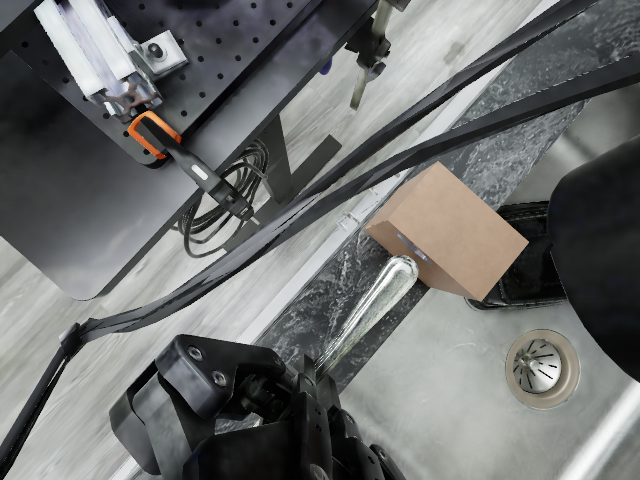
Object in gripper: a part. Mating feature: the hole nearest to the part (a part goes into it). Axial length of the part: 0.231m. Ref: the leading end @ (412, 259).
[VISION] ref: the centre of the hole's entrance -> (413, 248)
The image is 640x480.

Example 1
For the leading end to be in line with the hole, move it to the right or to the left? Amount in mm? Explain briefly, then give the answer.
Leading end at (412, 259), hole at (413, 248)
Gap along the axis ≈ 8.6 mm
Pushed straight in, it lands at (421, 249)
Its miss has a component of 6.9 px to the right
Scale that way ≈ 1.6 px/mm
Offset = 6.9 / 1.6 = 4.3 mm
Answer: Left, 4.3 mm

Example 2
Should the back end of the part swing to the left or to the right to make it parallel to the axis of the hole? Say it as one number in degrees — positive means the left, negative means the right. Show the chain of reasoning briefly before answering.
Leading end at (412, 259)
50 mm back along its center line: (361, 319)
If it were straight, that would be at (361, 320)
The difference has a component of 0.5 px to the left
At about 1.68 px/mm, that's 0.5 / 1.68 = 0.3 mm
Its back end leans asin(0.3 / 50) = 0° that way
Answer: 0

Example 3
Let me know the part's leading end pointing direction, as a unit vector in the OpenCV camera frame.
[0.66, -0.75, 0.04]

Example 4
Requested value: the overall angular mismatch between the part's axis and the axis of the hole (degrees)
2 deg
